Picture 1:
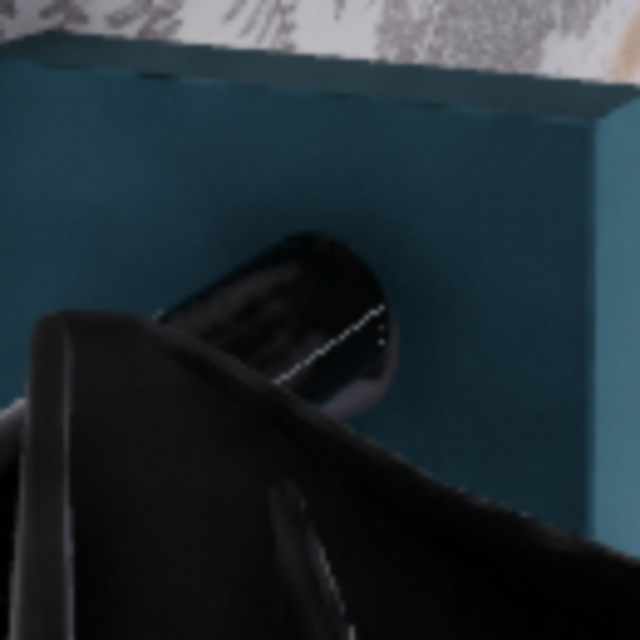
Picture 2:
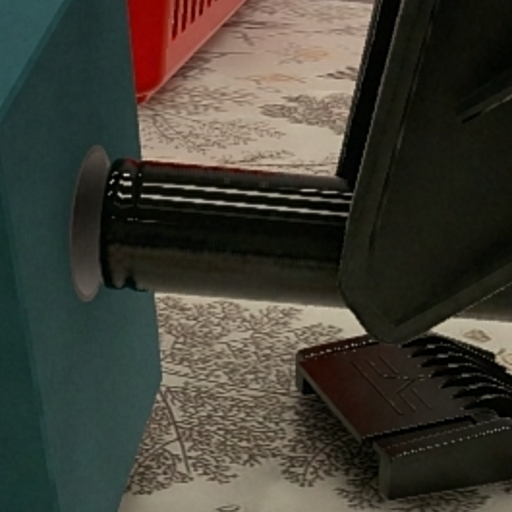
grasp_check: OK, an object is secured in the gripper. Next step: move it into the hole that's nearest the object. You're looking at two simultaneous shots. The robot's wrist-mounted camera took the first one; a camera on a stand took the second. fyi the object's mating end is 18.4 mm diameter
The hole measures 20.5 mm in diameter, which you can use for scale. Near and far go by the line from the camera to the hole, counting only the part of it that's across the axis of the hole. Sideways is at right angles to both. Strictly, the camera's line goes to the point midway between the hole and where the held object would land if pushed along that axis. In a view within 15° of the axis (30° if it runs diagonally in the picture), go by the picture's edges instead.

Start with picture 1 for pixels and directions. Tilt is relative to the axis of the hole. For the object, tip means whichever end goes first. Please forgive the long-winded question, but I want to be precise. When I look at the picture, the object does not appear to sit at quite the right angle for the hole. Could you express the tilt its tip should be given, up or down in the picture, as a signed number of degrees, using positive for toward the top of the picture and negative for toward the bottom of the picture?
-2°

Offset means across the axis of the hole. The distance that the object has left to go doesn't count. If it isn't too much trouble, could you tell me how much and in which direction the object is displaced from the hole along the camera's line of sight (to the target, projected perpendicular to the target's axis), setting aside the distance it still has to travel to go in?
6.6 mm toward the camera

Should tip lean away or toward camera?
away

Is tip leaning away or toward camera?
toward

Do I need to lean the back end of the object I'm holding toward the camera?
Yes.

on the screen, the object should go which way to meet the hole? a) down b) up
a

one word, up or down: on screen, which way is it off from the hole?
up

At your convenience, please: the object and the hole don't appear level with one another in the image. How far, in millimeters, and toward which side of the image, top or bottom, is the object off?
Toward the top, 1.7 mm
